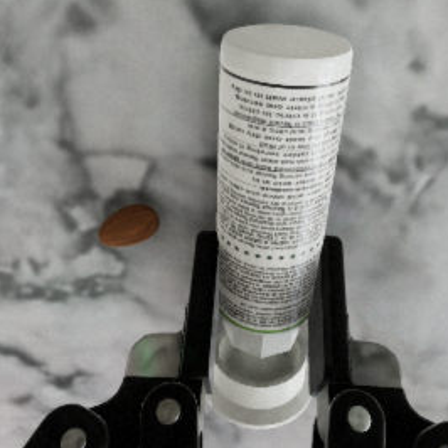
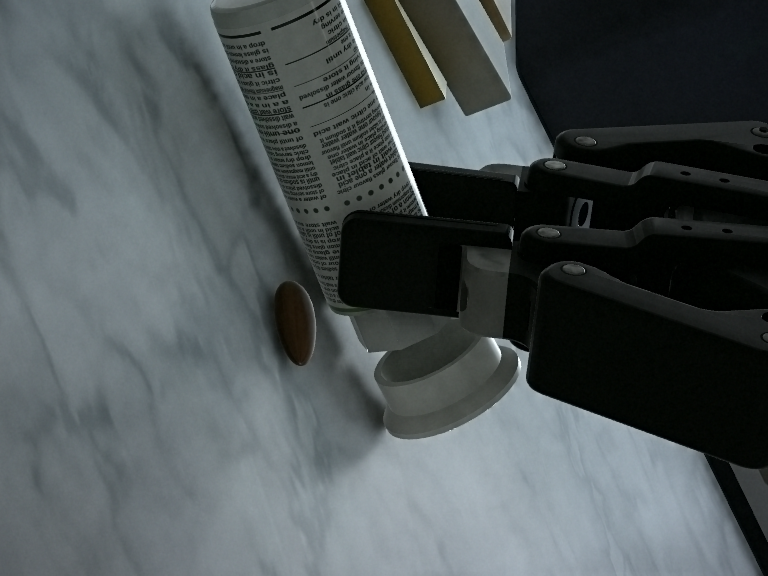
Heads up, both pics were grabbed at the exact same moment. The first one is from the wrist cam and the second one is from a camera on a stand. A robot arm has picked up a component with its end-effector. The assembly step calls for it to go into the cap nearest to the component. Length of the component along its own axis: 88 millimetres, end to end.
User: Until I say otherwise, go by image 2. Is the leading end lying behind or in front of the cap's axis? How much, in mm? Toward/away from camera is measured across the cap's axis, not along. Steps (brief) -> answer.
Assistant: Image 2: leading end at (407, 327), cap at (429, 350)
Image 1: leading end at (261, 326), cap at (259, 349)
Let g be the gap along the axis, d the offset away from image 2's camera, and s the offset to the right in image 2
s ≈ -2.0 mm
In image 2 it looks 7.0 mm out along the axis: 0.92 g + 0.39 d = 7.0
In image 1 it looks 0.3 mm across the axis (right is positive): 0.95 d + 0.31 s = 0.3
Solving: g = 7.2 mm, d = 1.0 mm
=> Behind, 1.0 mm

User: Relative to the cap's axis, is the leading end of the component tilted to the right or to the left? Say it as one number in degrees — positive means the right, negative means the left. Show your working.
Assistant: Leading end at (407, 327)
50 mm back along its center line: (331, 135)
If it were straight, that would be at (309, 146)
The difference has a component of 24.1 px to the right
At about 4.45 px/mm, that's 24.1 / 4.45 = 5.4 mm
Its rear end leans asin(5.4 / 50) = 6° that way, so its leading end points to the left
=> -6
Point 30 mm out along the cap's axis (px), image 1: (262, 268)
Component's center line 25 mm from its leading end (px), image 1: (267, 263)
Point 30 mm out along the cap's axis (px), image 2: (371, 243)
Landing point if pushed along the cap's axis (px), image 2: (420, 352)
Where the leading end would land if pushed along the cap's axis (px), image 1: (260, 344)

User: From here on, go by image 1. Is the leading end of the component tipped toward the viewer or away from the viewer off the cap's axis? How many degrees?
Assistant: Away, 6°

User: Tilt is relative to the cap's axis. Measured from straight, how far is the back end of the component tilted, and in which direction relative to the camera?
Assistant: 6°, toward the camera
